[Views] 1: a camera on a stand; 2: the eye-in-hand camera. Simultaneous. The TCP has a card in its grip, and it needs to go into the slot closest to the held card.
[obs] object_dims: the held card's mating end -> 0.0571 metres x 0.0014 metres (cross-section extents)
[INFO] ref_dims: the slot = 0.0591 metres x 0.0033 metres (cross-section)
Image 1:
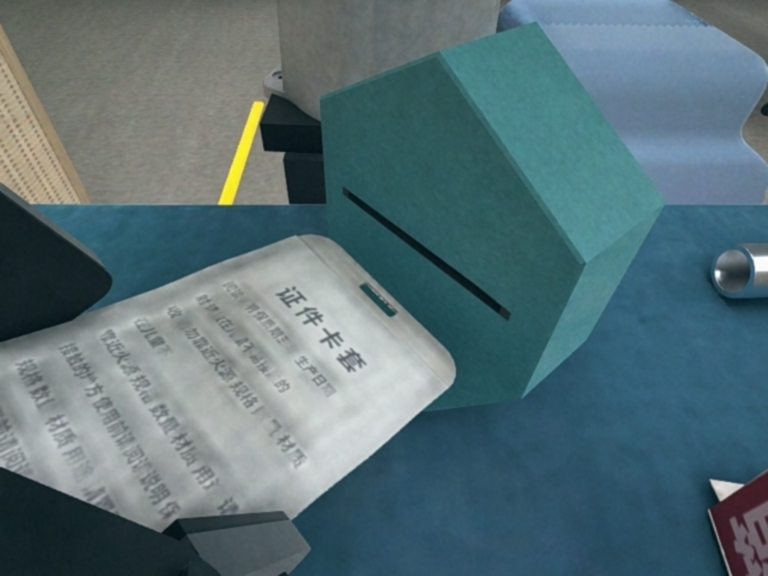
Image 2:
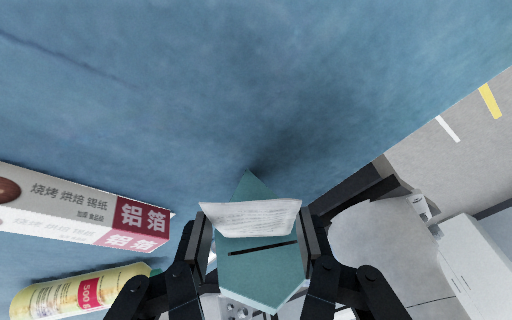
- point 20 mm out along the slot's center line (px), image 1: (356, 277)
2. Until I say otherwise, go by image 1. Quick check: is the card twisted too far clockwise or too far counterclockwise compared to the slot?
clockwise
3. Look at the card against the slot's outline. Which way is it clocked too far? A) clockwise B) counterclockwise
A
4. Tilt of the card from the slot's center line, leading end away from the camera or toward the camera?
away
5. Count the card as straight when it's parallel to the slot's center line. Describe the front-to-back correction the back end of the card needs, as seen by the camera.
Leaning away from the camera
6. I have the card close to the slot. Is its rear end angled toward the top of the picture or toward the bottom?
Top
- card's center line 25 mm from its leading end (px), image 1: (314, 333)
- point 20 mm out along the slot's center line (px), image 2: (263, 239)
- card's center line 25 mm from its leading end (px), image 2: (255, 230)
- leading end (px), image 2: (257, 236)
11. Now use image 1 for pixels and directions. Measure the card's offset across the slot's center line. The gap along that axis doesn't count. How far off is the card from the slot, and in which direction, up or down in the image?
7.5 mm down
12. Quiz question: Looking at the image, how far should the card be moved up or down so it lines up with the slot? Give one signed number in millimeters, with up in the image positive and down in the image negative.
+7.5 mm
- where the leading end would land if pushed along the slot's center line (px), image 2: (257, 241)
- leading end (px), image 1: (388, 293)
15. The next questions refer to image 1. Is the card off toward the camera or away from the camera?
away from the camera
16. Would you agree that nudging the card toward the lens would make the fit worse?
No
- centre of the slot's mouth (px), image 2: (263, 248)
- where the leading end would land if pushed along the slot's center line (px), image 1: (424, 271)
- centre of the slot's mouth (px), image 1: (415, 244)
